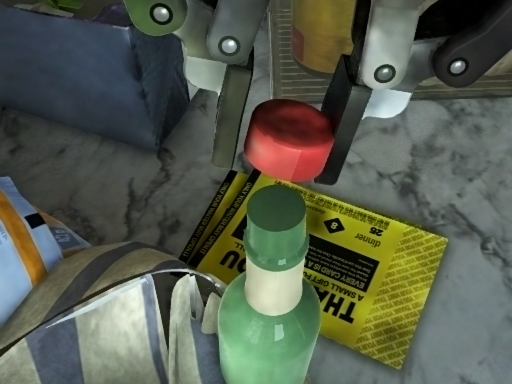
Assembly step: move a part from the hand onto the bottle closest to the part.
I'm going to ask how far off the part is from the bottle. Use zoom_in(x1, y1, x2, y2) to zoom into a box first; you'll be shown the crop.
zoom_in(200, 110, 400, 310)
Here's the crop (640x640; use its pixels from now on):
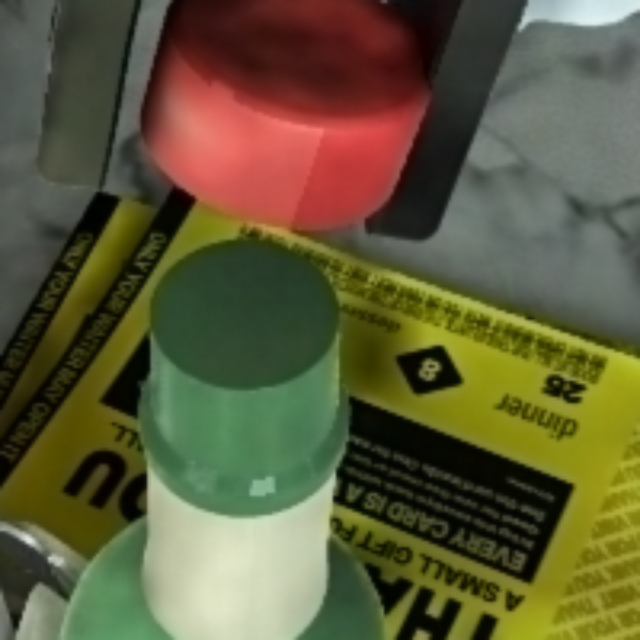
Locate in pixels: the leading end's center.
(269, 142)
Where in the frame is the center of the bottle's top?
(244, 311)
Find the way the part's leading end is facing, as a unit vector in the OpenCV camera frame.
[-0.21, 0.72, 0.67]
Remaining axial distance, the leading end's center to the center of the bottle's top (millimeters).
24.0 mm
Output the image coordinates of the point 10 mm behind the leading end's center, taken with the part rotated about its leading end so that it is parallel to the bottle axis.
(269, 70)
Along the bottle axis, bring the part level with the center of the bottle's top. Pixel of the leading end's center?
(269, 292)
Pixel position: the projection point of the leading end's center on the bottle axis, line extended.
(242, 162)
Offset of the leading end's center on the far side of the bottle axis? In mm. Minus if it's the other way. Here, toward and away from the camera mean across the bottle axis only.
2.6
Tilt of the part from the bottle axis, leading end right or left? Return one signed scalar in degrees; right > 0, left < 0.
-14.0
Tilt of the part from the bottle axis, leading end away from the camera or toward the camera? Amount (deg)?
8.2° toward
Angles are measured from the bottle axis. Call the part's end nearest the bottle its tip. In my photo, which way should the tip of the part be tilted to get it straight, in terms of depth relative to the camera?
Away from the camera
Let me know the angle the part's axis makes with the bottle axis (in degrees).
16.2
